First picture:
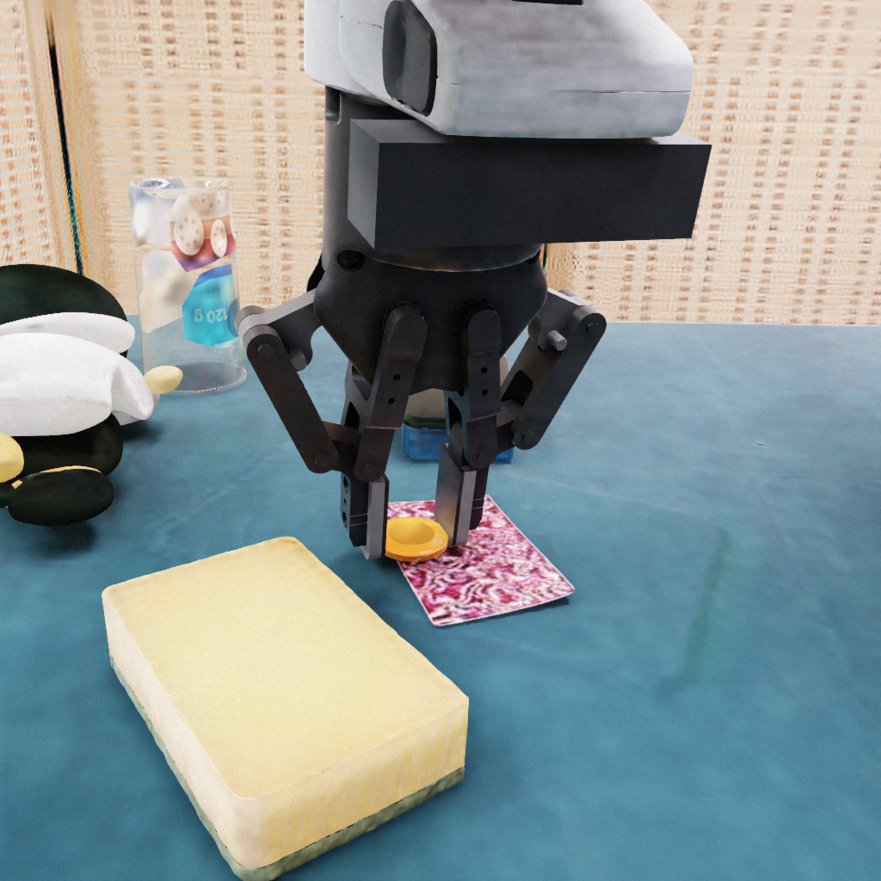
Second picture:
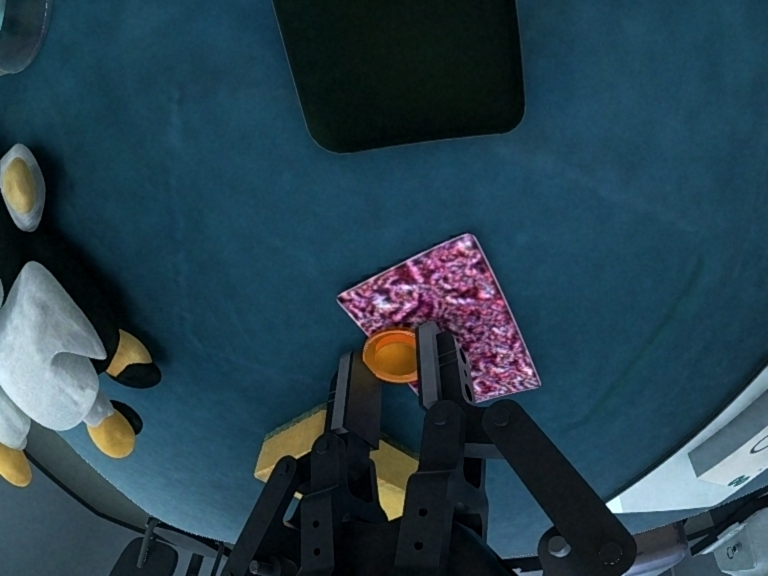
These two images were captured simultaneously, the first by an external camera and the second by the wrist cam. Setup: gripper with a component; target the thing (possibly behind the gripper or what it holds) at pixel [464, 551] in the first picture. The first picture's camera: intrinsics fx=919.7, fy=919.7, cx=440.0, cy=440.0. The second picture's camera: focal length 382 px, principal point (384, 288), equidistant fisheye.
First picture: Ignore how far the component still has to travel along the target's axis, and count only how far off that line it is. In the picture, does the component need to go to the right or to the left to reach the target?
It needs to go to the right.

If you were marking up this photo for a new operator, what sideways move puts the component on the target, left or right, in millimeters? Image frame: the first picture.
Right, 21.5 mm

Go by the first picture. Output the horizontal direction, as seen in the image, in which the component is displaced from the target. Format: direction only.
left
